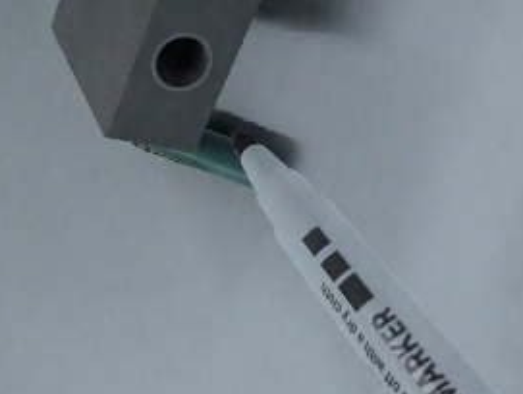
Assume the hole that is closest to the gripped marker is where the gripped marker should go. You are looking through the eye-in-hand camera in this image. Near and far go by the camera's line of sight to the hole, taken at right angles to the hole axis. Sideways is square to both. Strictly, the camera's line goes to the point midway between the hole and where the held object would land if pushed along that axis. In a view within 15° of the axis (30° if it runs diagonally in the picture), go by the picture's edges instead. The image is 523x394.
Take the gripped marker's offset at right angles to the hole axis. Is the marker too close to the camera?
No.
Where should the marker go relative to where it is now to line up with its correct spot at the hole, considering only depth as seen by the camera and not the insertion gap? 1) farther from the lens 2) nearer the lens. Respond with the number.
2
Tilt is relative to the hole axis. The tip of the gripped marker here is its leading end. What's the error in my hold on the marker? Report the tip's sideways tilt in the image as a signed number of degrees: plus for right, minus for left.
-2°
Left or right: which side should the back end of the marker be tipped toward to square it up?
Left
